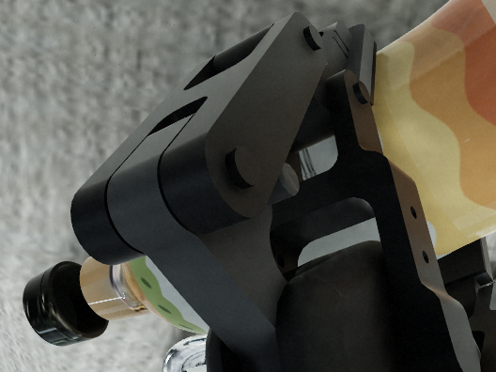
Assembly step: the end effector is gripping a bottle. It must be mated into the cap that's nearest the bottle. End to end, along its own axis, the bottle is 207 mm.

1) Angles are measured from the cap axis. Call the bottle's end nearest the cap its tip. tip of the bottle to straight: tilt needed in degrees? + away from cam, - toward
-6°
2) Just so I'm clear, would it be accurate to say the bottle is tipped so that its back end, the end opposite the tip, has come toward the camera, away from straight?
Yes
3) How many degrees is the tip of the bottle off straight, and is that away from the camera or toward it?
6°, away from the camera
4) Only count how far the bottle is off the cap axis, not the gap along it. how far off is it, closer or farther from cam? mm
farther, 1.9 mm
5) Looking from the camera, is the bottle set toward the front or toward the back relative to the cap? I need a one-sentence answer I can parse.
It is set toward the back.
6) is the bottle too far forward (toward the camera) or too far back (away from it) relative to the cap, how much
too far back, 1.9 mm
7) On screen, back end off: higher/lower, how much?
Lower, 2°
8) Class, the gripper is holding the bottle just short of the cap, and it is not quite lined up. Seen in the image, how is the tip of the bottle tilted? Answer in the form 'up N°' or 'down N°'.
up 2°
